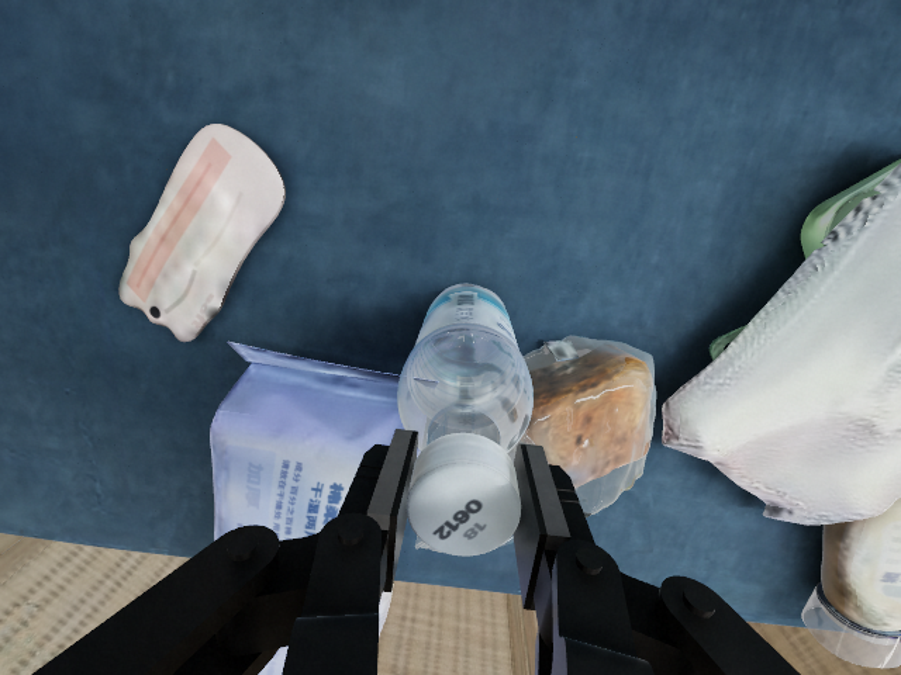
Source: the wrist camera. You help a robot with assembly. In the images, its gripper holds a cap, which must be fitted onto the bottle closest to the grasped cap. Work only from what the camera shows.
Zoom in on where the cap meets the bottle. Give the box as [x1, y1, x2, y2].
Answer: [370, 350, 550, 530]
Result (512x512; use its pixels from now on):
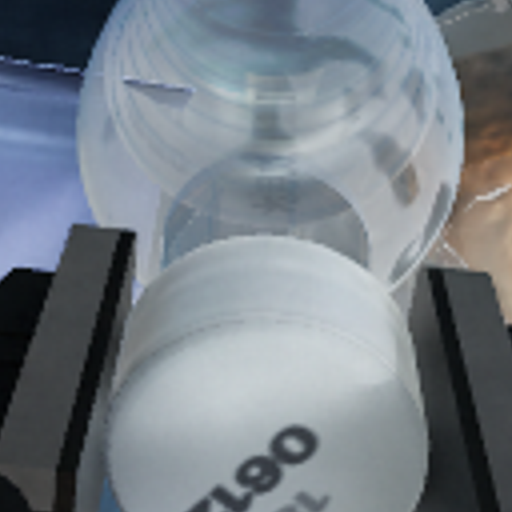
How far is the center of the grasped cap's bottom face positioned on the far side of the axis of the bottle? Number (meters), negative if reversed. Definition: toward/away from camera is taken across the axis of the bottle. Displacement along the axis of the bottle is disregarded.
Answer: -0.002
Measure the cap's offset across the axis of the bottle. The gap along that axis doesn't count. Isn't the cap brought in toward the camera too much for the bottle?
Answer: Yes
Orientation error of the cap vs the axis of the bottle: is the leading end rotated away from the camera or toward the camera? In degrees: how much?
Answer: 0 degrees
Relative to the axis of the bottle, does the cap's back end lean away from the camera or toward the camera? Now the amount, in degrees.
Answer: 0 degrees
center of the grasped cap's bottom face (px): [265, 355]
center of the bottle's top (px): [263, 321]
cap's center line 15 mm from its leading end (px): [264, 458]
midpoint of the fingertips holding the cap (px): [268, 359]
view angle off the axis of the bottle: 36 degrees
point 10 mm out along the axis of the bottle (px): [261, 379]
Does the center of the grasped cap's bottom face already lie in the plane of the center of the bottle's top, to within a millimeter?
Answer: no
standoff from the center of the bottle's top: 0.009 m
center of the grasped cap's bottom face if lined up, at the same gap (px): [261, 373]
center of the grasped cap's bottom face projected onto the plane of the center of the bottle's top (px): [267, 303]
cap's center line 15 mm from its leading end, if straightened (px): [263, 459]
